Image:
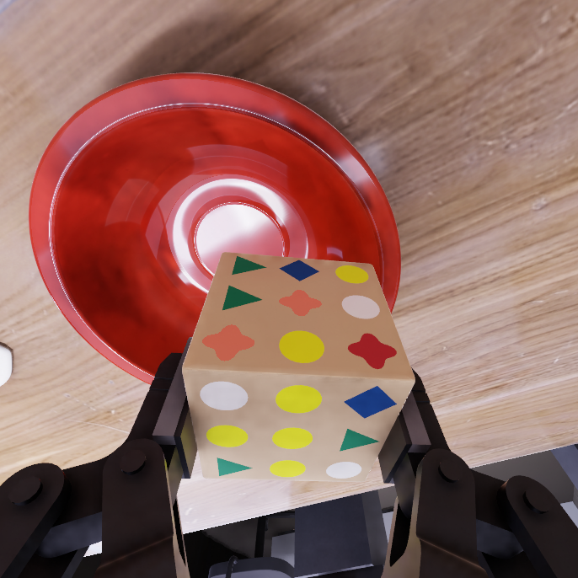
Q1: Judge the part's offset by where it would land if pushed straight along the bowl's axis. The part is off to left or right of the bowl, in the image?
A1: Right
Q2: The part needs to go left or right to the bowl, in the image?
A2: Left
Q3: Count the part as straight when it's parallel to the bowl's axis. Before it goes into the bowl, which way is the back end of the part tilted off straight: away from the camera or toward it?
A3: The back end is tilted 3.3° away from the camera.
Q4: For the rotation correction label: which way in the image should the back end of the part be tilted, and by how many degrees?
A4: Left, 1.6°
